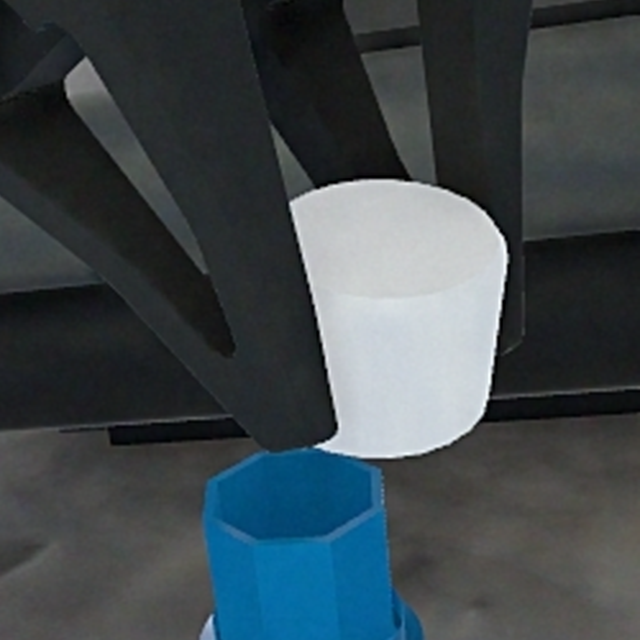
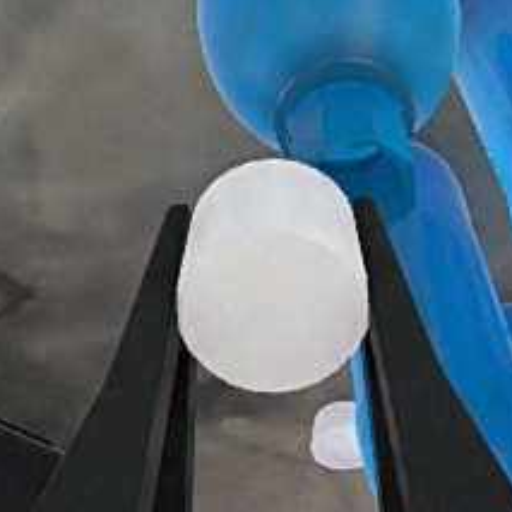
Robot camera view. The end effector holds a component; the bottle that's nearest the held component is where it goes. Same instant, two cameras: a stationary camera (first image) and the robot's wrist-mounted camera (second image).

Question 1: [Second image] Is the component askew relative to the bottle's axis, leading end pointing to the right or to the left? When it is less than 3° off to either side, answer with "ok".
ok
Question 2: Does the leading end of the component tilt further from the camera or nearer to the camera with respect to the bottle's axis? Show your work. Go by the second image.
If it were straight, the component would be seen about 41° from end-on
It's seen about 30° from end-on
Its rear end leans 41 - 30 = 11° nearer to the camera, so its leading end points further from the camera
Answer: further
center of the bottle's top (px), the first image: [292, 494]
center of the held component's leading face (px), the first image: [370, 385]
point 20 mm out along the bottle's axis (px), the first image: [276, 364]
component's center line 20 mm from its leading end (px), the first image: [379, 262]
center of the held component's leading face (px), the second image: [273, 235]
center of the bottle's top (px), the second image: [355, 192]
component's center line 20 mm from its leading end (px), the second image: [273, 300]
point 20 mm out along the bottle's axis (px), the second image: [367, 266]
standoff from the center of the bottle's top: 9.5 mm
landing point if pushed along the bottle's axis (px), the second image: [273, 202]
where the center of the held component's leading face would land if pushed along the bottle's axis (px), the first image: [375, 444]
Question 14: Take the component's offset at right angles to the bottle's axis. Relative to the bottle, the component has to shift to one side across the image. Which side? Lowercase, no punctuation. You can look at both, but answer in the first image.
left
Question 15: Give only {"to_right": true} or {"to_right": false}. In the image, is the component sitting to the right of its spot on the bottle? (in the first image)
{"to_right": true}
